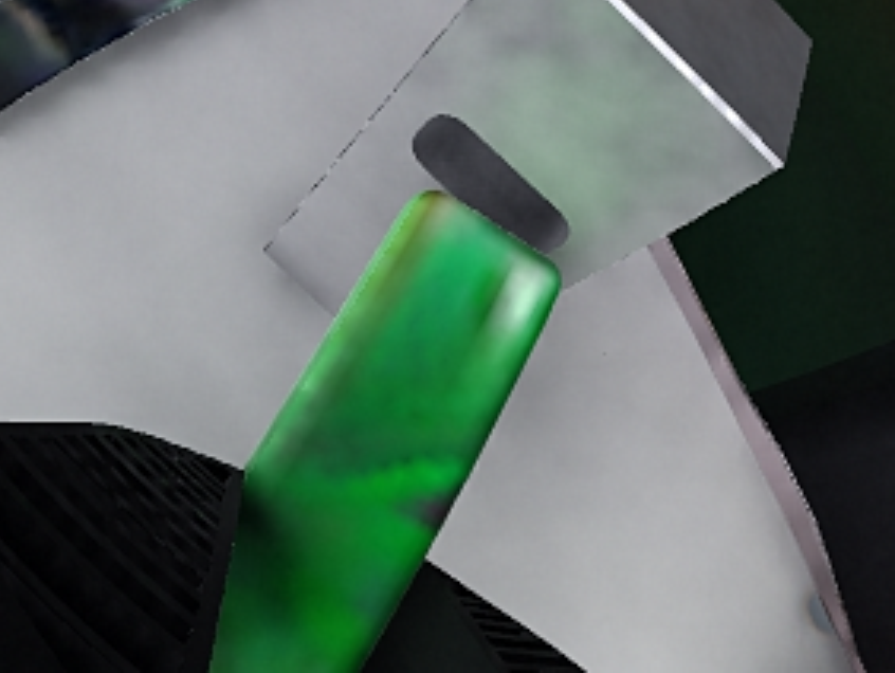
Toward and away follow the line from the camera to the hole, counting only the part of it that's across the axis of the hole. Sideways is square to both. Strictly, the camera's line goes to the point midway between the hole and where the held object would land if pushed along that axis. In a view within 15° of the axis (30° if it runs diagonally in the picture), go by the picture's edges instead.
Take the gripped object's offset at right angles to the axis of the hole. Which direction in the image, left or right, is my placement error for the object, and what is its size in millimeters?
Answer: Right, 4 mm
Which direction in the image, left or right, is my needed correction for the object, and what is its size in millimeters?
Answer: Left, 4 mm
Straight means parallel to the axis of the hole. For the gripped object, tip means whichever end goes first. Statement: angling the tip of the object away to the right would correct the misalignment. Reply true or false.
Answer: true
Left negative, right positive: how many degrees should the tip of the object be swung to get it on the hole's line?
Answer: 6°
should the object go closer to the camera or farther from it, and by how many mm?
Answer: closer to the camera, 4 mm
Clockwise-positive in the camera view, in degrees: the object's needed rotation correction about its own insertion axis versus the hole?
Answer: 6°
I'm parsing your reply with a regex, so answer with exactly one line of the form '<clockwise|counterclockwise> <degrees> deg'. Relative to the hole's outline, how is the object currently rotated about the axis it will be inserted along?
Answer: counterclockwise 6 deg
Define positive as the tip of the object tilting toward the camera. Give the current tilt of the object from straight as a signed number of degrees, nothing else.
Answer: 14
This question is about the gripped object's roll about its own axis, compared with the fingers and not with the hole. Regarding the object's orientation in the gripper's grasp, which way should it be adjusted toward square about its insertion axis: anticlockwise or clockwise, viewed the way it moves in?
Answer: Clockwise
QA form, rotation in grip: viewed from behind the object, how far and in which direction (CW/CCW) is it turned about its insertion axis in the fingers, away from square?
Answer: 7° CCW
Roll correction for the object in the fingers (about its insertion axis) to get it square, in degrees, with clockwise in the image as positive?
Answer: 7°
